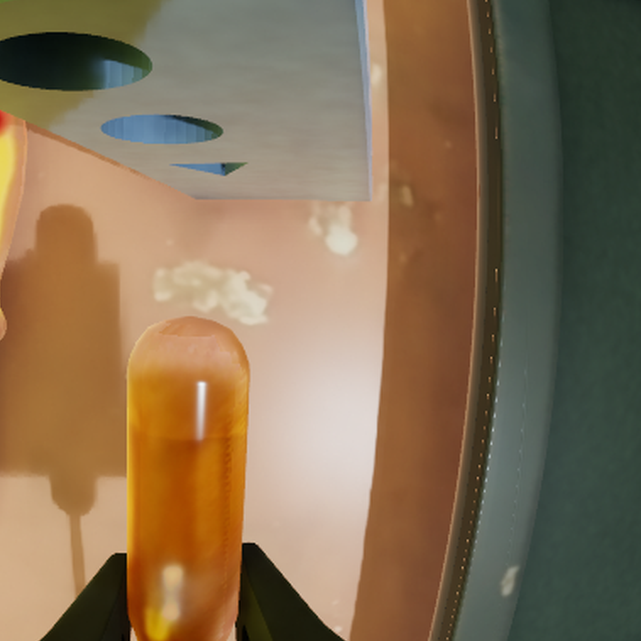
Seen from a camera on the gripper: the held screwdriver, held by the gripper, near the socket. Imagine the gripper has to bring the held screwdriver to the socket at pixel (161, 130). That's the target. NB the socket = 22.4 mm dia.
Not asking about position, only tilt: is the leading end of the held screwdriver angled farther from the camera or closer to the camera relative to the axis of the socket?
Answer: Closer
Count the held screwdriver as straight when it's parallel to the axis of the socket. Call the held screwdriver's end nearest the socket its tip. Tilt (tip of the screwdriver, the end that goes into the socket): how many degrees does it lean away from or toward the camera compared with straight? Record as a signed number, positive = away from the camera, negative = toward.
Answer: -5°
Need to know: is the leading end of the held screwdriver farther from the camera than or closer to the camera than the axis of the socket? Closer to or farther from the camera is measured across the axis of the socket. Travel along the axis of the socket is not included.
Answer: Closer
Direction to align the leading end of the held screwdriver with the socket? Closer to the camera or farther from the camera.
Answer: Farther
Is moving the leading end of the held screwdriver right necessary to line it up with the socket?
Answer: No
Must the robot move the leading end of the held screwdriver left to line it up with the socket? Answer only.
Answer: Yes
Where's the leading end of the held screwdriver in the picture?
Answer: (189, 316)
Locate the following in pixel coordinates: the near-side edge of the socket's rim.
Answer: (160, 114)
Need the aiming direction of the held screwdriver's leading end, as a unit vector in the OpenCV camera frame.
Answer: [0.02, -0.98, -0.19]
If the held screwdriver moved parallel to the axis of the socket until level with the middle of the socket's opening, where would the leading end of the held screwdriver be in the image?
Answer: (196, 103)
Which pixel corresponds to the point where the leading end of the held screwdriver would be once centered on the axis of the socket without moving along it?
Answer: (156, 309)
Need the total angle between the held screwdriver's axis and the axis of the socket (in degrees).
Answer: 5
